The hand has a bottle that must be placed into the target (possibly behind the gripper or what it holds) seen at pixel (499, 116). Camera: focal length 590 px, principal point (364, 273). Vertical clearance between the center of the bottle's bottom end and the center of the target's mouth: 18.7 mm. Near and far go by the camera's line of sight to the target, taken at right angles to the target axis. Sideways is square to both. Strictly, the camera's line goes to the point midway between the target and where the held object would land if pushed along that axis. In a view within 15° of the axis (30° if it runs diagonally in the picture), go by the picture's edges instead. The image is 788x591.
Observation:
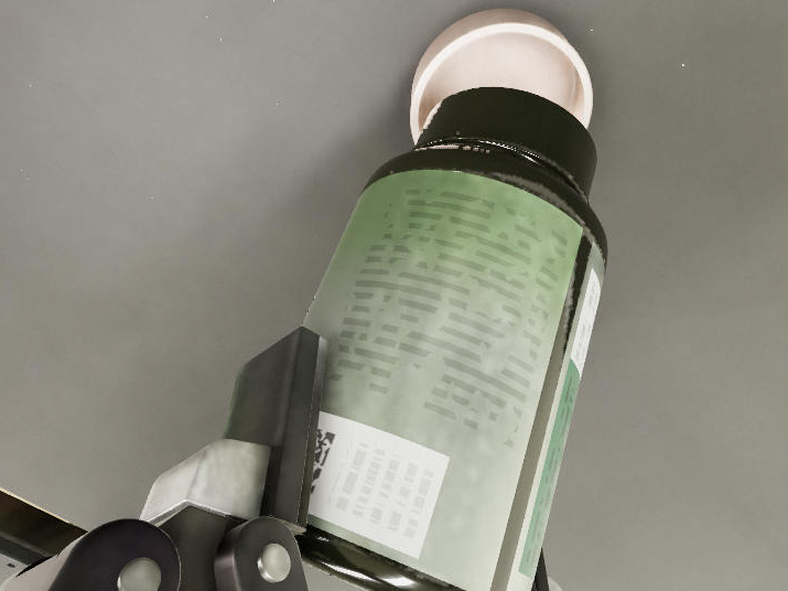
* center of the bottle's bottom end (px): (506, 151)
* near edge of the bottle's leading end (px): (474, 86)
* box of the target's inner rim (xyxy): [419, 33, 584, 187]
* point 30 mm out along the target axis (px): (513, 163)
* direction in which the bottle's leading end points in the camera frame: [0.36, -0.85, 0.39]
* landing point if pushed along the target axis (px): (498, 122)
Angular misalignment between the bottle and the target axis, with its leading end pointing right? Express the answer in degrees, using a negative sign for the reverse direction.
27
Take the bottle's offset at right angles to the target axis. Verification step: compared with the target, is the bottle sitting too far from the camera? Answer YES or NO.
YES
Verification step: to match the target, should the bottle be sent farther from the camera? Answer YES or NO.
NO
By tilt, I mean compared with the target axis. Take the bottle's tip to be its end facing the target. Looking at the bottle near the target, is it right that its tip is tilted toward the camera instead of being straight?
Yes
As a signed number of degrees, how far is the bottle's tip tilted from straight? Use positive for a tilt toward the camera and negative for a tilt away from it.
+18°
